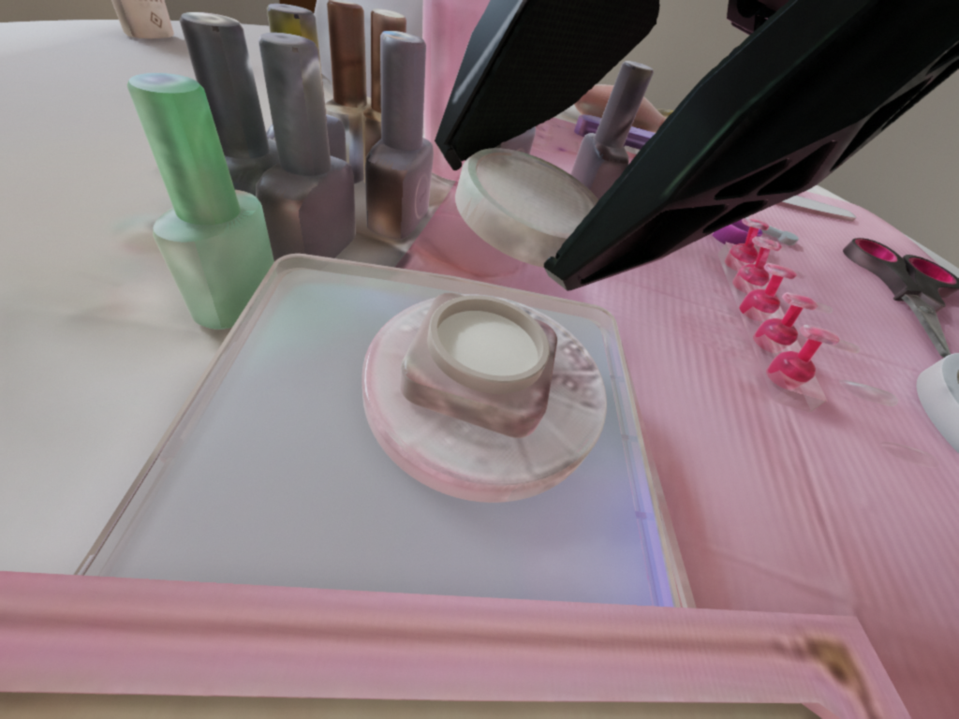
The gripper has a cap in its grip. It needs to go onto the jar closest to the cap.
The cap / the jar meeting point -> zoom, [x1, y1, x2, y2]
[310, 40, 690, 420]
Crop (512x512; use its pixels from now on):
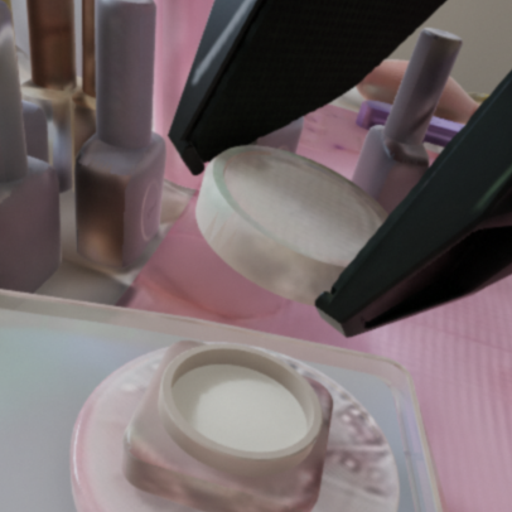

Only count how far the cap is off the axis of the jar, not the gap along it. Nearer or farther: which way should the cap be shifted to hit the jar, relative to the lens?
Nearer

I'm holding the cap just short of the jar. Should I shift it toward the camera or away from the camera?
I should shift it toward the camera.

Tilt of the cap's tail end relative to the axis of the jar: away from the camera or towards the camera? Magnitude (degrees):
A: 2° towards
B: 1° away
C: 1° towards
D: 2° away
A

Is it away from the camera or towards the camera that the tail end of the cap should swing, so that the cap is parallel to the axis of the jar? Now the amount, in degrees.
2° away

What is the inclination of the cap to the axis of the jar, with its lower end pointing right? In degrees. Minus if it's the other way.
-8
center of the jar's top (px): (242, 395)
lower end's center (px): (291, 240)
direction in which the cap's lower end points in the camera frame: [-0.30, 0.59, 0.75]
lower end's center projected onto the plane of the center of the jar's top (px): (264, 331)
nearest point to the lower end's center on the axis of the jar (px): (269, 301)
